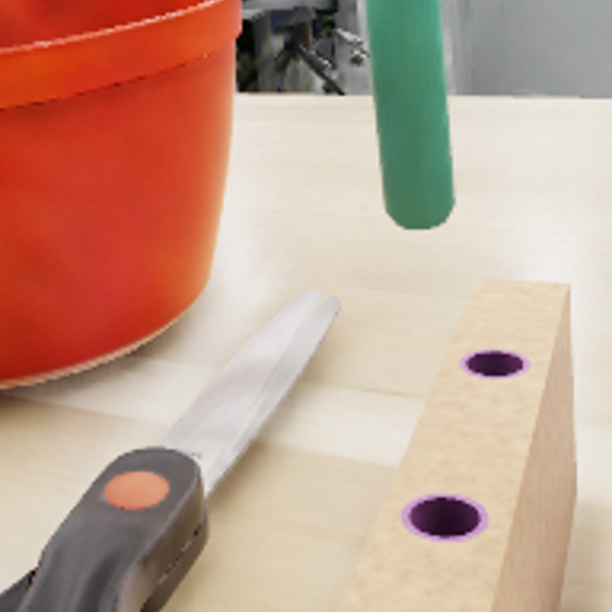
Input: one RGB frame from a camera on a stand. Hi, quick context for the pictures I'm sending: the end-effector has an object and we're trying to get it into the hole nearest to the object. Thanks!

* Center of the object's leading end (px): (420, 219)
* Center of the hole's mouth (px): (444, 517)
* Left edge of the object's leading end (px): (385, 221)
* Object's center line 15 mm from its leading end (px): (409, 83)
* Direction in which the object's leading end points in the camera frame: [0.15, 0.95, 0.29]
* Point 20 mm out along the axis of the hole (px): (433, 357)
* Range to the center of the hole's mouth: 14.7 cm
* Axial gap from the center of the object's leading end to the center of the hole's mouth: 37.1 mm
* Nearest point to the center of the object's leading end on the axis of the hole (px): (424, 211)
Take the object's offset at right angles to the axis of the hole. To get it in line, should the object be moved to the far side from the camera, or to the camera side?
To the far side from the camera, 2.8 mm.
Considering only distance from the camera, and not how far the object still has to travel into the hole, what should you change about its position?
Move it farther from the camera
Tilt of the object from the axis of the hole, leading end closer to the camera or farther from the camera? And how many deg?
Farther, 4°
